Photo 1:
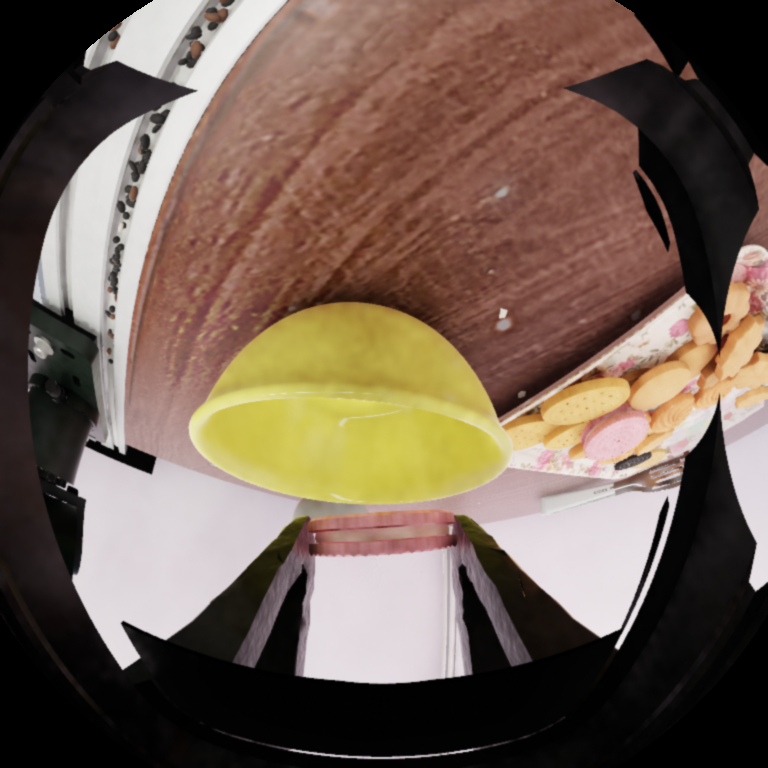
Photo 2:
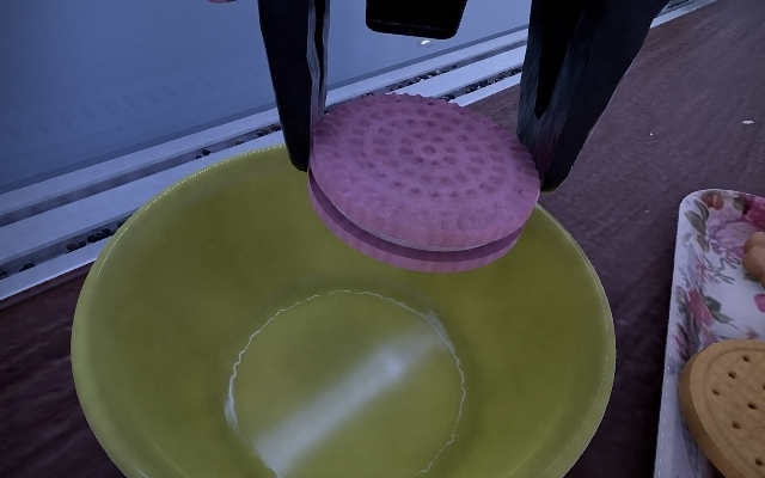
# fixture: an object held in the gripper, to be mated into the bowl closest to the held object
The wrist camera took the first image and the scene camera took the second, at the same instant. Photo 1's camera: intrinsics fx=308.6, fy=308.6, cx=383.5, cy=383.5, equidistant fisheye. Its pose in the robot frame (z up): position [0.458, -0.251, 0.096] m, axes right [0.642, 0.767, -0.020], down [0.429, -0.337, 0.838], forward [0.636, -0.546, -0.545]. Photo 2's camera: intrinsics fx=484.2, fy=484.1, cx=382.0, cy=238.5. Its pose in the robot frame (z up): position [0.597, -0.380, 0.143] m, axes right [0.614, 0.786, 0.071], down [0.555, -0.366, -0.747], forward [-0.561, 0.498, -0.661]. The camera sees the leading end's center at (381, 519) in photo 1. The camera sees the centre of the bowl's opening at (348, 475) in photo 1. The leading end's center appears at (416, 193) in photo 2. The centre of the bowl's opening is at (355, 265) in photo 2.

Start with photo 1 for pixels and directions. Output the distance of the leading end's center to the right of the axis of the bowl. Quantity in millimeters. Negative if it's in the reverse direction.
11.9

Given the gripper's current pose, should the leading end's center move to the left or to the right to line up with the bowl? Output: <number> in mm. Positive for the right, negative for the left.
-11.9

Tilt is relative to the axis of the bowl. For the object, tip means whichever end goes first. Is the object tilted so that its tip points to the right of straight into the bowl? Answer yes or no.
no

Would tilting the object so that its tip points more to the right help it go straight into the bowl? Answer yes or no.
yes

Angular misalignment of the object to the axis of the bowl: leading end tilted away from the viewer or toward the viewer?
toward

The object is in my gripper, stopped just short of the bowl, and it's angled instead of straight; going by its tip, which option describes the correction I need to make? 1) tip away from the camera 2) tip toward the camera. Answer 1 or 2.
1

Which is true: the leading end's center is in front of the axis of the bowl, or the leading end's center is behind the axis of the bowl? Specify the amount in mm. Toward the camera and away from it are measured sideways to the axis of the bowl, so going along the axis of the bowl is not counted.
in front, 7.5 mm

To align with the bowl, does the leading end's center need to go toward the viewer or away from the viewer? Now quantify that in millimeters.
away, 7.5 mm
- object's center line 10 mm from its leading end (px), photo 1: (383, 549)
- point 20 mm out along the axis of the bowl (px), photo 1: (345, 528)
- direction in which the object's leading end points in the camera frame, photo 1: [-0.07, -0.86, 0.50]
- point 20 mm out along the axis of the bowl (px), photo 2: (358, 196)
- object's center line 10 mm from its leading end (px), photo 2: (426, 156)
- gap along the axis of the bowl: 17.0 mm
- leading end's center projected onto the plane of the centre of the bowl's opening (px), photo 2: (408, 250)
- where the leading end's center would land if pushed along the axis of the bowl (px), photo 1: (382, 471)

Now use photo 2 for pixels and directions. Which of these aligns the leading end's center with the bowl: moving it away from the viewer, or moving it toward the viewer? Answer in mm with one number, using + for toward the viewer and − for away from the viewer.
7.1

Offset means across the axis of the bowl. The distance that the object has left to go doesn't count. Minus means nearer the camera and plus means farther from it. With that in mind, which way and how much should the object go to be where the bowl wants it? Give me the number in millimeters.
-7.1 mm
